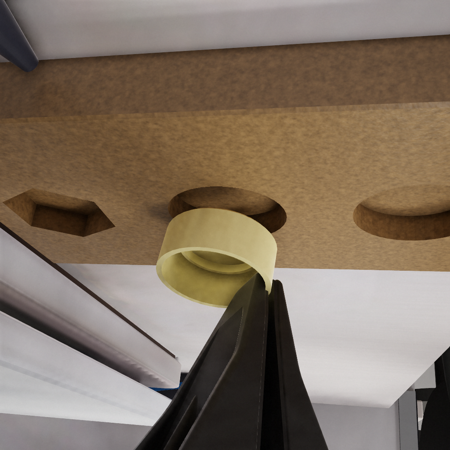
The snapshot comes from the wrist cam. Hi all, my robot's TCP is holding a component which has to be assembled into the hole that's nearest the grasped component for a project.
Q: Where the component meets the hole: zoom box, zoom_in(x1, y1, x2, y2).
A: zoom_in(130, 130, 350, 350)
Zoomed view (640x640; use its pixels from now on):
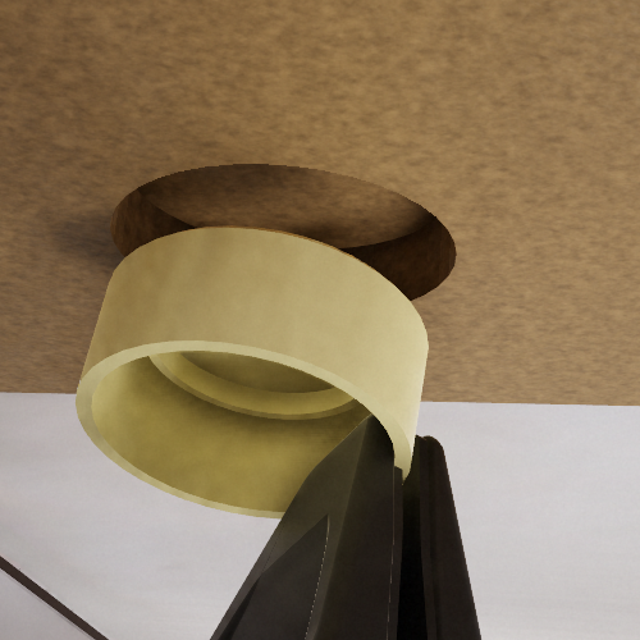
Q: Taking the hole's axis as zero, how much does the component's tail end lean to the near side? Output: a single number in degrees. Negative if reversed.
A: +11
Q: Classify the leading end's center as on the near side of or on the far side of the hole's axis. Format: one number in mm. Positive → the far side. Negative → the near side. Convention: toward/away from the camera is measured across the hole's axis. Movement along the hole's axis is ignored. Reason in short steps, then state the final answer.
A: Leading end at (267, 320), hole at (282, 247)
Gap along the axis ≈ 6.2 mm
Pushed straight in, it lands at (273, 261)
Its miss has a component of 14.9 px to the far side
Scale that way ≈ 4.4 px/mm
Offset = 14.9 / 4.4 = 3.4 mm
Answer: +3.4
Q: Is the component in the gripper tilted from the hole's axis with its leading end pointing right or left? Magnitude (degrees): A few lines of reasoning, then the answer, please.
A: Leading end at (267, 320)
10 mm back along its center line: (248, 409)
If it were straight, that would be at (257, 419)
The difference has a component of 10.7 px left
At about 10.83 px/mm, that's 10.7 / 10.83 = 1.0 mm
Its tail end leans asin(1.0 / 10) = 6° that way, so its leading end points right
Answer: Right, 6 deg
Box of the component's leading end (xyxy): [110, 218, 428, 406]
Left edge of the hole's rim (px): (110, 230)
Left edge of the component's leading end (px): (109, 291)
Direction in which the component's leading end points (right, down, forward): [0.18, -0.80, 0.57]
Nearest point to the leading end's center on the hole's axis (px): (276, 307)
